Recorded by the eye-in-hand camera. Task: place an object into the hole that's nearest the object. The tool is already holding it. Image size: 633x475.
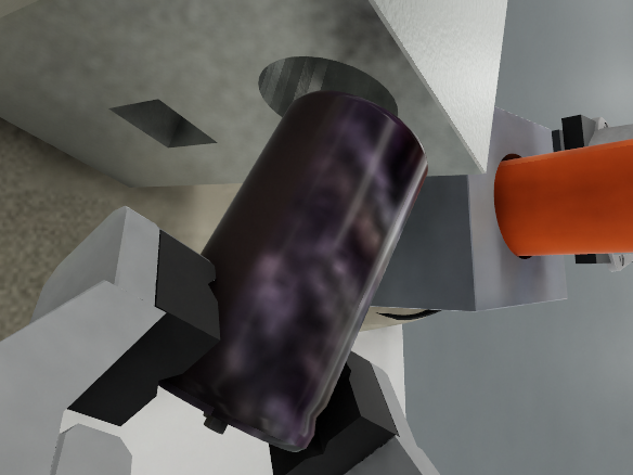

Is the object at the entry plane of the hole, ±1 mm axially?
no
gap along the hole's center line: 9.5 mm
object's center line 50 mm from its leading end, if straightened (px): (286,436)
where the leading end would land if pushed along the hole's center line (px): (370,93)
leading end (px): (359,136)
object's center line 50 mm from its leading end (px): (219,410)

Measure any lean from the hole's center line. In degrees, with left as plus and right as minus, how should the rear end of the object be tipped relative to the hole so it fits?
-12°

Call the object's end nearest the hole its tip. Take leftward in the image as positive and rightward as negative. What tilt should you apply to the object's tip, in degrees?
12°
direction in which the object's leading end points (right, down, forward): [0.42, -0.82, 0.39]
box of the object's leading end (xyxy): [294, 86, 430, 179]
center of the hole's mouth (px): (327,102)

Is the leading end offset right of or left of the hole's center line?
right

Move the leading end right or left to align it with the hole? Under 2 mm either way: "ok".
left
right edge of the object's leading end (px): (427,169)

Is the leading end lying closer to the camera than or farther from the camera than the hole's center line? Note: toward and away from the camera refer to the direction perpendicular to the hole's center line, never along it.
closer

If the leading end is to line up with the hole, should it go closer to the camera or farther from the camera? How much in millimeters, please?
farther, 7.2 mm
